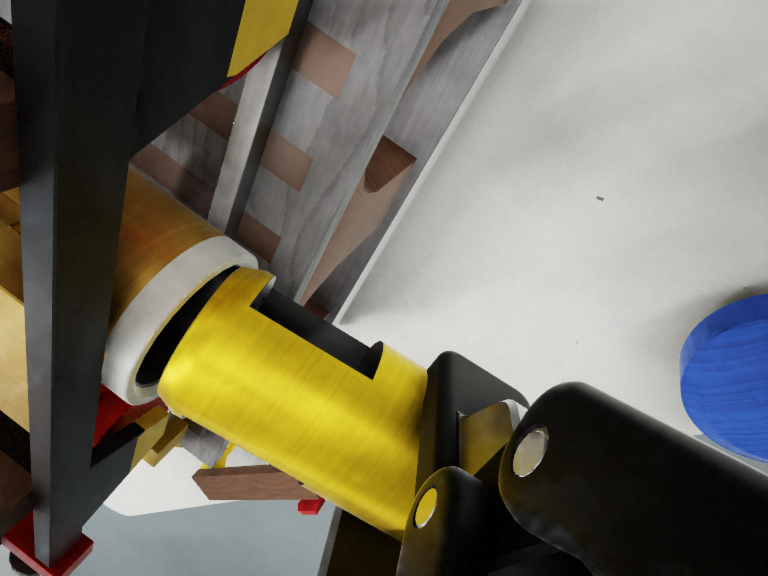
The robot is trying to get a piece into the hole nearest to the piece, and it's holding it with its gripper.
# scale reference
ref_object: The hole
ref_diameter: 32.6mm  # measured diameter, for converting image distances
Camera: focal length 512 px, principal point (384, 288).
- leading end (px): (202, 328)
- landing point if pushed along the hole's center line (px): (181, 313)
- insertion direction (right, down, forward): [-0.82, -0.58, 0.05]
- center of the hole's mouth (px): (197, 329)
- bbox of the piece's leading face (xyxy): [154, 264, 244, 395]
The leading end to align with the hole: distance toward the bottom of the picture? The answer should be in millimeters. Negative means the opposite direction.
1
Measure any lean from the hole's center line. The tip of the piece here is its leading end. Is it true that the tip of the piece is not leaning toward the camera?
No
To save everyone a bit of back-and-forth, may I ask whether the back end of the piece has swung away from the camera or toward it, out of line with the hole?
Away
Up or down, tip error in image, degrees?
Down 5°
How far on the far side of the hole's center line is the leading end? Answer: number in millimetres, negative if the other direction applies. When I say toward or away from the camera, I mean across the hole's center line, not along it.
-15
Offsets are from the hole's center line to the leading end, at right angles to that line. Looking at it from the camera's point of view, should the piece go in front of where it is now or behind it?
behind
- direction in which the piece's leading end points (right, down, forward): [-0.84, -0.53, -0.12]
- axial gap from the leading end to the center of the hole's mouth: 5 mm
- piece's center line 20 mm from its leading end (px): (291, 380)
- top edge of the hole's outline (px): (247, 268)
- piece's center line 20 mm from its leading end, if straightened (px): (285, 388)
